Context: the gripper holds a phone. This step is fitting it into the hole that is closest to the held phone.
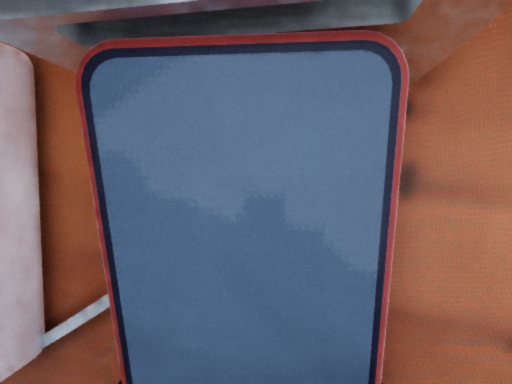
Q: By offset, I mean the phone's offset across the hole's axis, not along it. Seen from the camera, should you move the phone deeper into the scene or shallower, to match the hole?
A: Shallower
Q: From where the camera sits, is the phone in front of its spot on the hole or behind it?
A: behind
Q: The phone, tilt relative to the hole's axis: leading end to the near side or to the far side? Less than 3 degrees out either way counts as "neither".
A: near side
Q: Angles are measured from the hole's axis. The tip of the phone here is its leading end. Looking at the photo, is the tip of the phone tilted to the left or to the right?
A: To the left.
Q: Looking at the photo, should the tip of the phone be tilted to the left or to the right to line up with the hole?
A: To the right.
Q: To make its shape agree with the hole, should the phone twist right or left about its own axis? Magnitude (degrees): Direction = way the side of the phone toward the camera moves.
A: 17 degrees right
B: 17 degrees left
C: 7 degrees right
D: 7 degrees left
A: D
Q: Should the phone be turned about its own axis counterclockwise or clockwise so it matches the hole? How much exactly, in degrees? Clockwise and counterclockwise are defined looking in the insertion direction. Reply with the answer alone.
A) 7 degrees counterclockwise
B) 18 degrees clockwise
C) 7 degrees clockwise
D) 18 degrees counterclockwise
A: A
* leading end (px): (238,37)
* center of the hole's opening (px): (225,24)
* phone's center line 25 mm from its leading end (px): (241,144)
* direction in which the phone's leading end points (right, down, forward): [-0.02, -0.97, -0.24]
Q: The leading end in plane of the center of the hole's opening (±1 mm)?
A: yes
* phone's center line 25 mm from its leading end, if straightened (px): (239,144)
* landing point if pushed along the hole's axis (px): (238,33)
